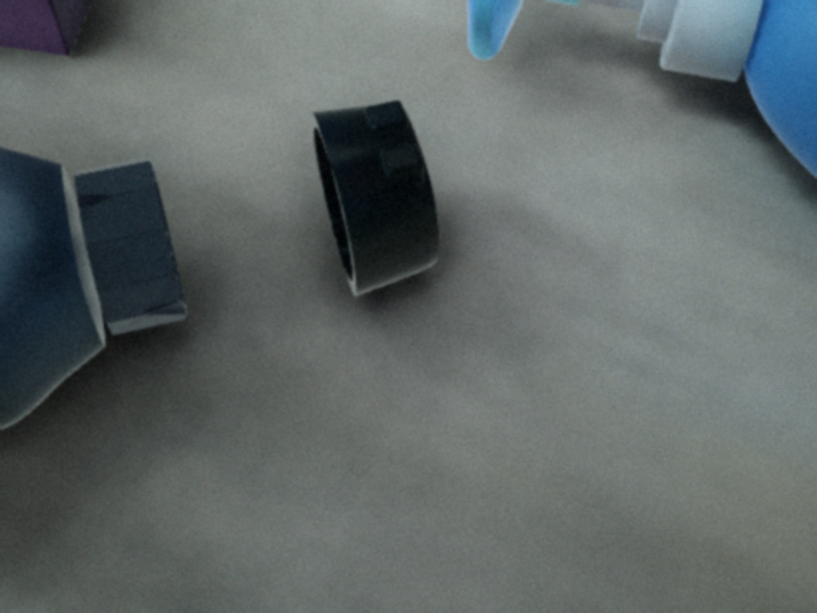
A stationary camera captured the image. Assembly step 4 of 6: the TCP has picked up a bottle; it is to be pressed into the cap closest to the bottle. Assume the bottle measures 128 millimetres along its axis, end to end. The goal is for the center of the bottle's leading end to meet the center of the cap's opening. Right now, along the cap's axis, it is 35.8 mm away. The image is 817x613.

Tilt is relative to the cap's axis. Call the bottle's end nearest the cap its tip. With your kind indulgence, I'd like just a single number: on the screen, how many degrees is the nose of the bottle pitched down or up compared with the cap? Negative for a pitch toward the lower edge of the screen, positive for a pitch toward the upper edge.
-1.8°
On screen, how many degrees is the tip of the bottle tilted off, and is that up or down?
1.8°, down
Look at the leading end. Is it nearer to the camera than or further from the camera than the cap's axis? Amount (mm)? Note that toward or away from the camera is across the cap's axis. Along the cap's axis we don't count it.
Unclear from this view: somewhere between 12.0 mm nearer and 6.0 mm further. I'd look again from closer, or from another side.
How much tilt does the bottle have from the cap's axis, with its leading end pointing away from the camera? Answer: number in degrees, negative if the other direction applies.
+2.7
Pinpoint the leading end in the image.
[169, 237]
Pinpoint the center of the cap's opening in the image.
[333, 204]
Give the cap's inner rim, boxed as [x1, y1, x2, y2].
[314, 127, 353, 280]
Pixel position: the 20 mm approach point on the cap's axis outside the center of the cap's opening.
[243, 225]
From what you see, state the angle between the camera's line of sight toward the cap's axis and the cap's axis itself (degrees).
85.2°
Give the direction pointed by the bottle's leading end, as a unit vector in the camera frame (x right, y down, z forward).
[0.96, -0.21, 0.18]
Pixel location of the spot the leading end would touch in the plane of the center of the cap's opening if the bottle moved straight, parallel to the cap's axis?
[332, 199]
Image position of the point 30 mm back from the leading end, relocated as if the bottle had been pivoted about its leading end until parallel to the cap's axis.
[28, 270]
